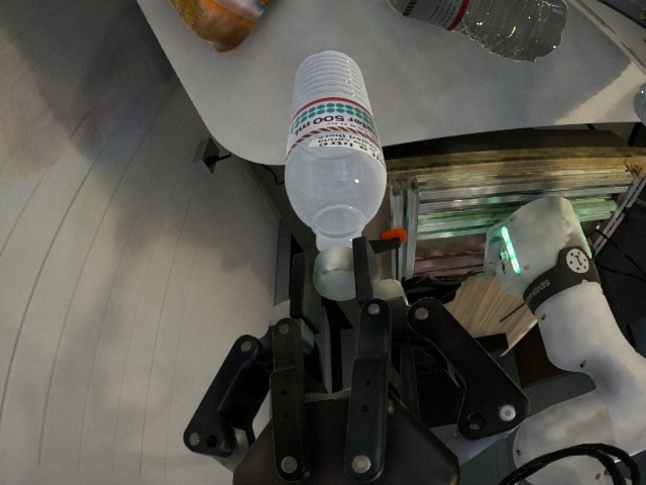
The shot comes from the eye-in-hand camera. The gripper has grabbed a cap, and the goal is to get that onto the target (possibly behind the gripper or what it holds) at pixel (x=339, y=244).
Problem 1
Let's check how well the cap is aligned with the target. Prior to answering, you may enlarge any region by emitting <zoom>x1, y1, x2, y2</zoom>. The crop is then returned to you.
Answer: <zoom>280, 190, 390, 300</zoom>
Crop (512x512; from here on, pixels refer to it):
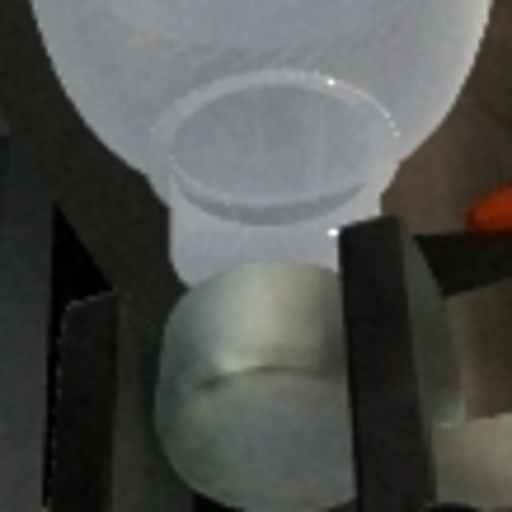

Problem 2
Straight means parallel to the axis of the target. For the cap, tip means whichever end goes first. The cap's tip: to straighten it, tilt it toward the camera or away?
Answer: Toward, by 13.0°.

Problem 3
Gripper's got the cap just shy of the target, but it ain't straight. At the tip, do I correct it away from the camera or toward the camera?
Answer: Toward

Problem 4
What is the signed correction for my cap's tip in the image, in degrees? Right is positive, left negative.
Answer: -3.7°

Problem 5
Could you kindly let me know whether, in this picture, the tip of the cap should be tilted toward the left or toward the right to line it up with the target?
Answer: The tip should be tilted toward the left.

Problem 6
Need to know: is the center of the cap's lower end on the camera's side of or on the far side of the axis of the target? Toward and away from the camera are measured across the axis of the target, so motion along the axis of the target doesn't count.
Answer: Far side

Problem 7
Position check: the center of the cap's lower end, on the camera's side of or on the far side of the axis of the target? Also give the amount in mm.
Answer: Far side, 5.7 mm
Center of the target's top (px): (277, 252)
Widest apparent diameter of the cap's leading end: 240 px
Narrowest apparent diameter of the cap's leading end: 168 px
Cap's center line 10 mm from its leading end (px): (281, 416)
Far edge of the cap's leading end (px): (286, 429)
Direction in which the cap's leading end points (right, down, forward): [0.06, -0.67, 0.74]
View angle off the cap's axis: 45.8°
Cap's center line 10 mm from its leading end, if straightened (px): (287, 427)
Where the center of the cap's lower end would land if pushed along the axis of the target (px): (279, 281)
